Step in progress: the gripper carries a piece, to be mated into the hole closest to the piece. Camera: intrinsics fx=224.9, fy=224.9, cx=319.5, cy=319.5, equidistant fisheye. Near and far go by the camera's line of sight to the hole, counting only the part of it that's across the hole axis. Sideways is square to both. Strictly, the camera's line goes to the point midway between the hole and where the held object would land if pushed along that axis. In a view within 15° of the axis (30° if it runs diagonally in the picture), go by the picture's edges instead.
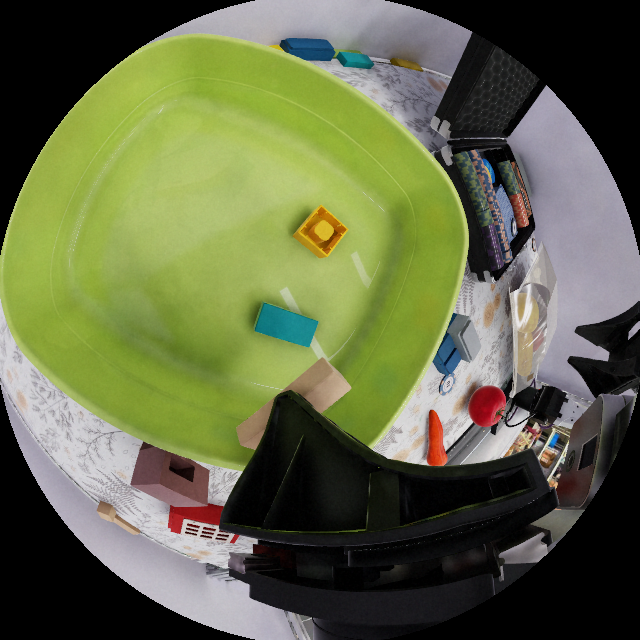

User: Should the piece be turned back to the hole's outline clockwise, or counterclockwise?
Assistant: clockwise

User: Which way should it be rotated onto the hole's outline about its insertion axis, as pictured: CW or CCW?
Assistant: CW

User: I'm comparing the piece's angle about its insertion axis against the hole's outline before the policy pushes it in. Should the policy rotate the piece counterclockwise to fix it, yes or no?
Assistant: No.

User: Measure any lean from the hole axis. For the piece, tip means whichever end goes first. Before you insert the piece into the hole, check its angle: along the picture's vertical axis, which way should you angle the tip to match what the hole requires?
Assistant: Up

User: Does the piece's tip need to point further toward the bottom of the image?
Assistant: No

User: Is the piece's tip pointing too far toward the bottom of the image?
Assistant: Yes

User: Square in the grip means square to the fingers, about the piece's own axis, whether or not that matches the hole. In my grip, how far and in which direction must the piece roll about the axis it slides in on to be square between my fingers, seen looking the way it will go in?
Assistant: 9.7° clockwise

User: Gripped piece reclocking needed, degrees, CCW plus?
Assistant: -9.7°

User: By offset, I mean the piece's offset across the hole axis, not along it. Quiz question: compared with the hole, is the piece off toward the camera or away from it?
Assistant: Toward it

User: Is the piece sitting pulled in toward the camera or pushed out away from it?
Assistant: Pulled in toward the camera, 4.1 mm.

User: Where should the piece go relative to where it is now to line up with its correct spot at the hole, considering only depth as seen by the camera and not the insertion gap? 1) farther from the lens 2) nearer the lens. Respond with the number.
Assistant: 1

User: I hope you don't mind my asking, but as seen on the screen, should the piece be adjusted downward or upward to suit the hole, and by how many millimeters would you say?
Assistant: Downward, 8.0 mm

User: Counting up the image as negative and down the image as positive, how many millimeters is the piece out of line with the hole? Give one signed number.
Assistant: -8.0 mm
